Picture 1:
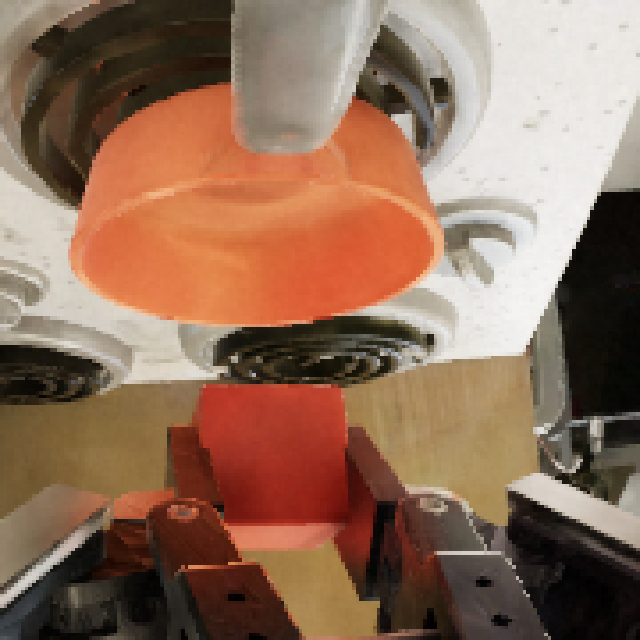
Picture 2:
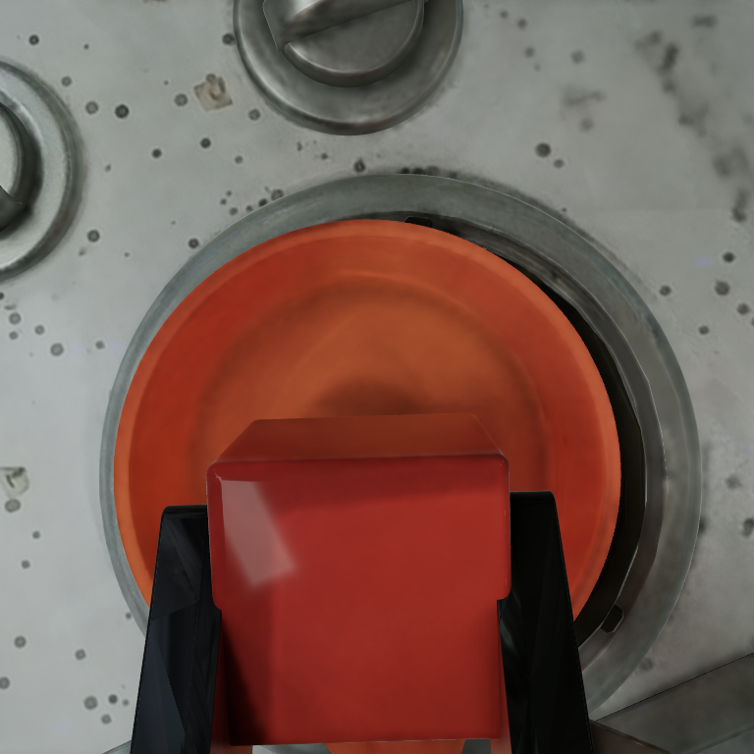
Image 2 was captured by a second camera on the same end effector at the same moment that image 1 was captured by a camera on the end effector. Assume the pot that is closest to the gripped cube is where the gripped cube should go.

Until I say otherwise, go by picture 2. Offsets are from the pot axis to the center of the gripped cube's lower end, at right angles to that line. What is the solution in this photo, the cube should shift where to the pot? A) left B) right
A
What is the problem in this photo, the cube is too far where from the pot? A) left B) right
B
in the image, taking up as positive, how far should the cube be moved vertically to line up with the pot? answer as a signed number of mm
+3.5 mm
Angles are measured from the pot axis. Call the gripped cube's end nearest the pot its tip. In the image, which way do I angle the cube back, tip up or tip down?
Tip down
